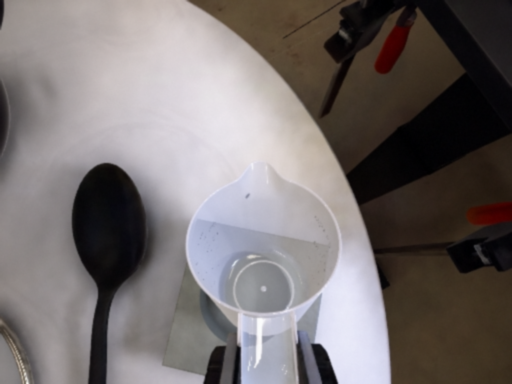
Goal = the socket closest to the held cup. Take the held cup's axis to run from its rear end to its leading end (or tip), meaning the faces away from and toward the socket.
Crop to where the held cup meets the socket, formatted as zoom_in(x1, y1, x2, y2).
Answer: zoom_in(100, 114, 370, 384)
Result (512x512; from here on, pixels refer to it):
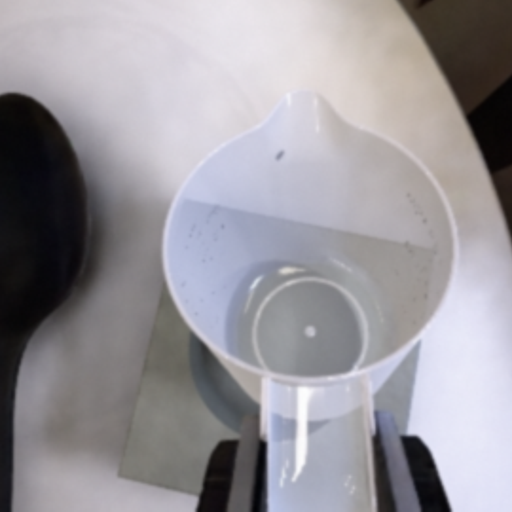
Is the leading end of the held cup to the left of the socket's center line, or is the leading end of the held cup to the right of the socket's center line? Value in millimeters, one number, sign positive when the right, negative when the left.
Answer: 15
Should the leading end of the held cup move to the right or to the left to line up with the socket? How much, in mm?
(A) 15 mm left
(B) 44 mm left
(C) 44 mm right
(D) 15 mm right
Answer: A
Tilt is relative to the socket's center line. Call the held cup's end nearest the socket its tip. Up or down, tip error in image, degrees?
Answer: Down 26°
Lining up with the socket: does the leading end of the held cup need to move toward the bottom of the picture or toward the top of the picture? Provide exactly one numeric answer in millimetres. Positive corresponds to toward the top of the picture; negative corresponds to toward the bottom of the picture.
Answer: -9
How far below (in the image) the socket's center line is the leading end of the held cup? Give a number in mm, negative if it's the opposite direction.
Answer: -9
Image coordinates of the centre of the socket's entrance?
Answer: [274, 347]
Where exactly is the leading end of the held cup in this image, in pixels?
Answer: [310, 332]
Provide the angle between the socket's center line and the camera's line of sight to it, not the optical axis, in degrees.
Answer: 10 degrees
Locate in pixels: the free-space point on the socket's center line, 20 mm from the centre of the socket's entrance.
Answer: [271, 356]
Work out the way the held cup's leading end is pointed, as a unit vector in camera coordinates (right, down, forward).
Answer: [0.02, 0.61, 0.79]
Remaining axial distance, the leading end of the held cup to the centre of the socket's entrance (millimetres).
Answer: Hard to tell when looking along the axis: about 0 to 23 mm. A look from the side would help.
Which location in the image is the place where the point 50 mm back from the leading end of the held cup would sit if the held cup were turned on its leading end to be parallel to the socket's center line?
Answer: [308, 354]
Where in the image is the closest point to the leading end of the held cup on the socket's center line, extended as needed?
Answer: [271, 354]
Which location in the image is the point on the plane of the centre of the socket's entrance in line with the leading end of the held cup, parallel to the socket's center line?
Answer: [310, 326]
